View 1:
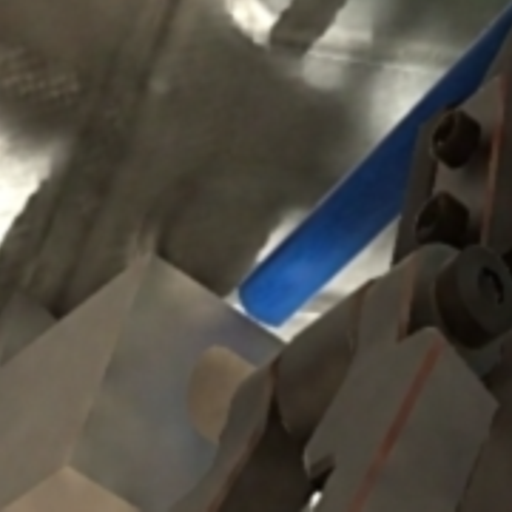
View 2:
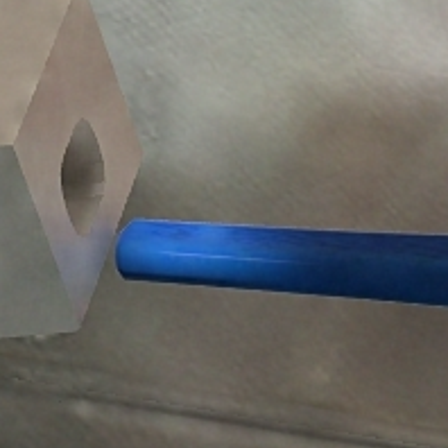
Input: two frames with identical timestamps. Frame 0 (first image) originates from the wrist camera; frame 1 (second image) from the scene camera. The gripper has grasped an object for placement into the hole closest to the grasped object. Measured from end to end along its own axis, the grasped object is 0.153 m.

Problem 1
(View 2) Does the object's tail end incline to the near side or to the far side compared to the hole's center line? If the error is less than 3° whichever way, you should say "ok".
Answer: Far side
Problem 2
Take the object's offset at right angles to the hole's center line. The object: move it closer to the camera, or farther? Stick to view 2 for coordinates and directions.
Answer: Closer
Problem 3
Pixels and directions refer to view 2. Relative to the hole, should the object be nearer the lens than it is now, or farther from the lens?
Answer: Nearer
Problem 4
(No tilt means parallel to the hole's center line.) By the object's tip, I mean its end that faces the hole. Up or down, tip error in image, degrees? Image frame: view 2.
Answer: Up 8.6°
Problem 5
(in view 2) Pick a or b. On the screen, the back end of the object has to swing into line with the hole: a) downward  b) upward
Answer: b
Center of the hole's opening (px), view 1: (234, 403)
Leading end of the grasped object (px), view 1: (255, 309)
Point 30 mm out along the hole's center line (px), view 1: (370, 313)
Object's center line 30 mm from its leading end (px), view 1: (386, 183)
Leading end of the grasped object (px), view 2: (118, 249)
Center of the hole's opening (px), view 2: (82, 177)
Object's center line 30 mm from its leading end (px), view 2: (353, 262)
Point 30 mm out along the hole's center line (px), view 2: (311, 154)
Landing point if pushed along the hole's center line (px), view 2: (114, 249)
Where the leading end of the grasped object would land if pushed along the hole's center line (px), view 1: (253, 310)
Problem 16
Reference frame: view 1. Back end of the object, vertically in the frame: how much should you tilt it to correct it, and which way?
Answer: 7.3°, down
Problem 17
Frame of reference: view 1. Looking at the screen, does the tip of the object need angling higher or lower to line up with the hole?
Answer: Higher
